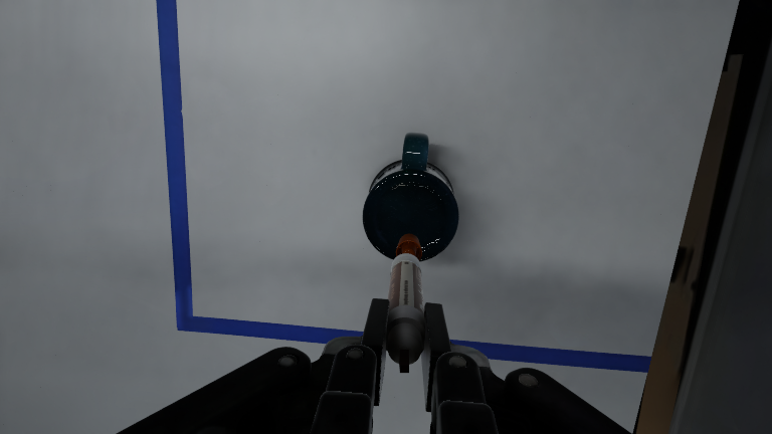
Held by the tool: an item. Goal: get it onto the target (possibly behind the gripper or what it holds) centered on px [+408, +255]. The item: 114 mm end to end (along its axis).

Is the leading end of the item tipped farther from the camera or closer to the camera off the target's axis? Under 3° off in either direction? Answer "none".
Farther

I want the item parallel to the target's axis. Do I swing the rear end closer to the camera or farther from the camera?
Farther

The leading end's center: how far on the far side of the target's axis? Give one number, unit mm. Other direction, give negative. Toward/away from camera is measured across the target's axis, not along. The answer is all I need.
-0.4

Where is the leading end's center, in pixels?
(406, 267)

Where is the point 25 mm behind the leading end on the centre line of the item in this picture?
(405, 280)

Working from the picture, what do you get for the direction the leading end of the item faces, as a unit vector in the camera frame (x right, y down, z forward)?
[0.06, -0.16, 0.99]

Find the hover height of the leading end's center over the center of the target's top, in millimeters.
23.3

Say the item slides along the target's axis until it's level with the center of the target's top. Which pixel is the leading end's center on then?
(406, 255)
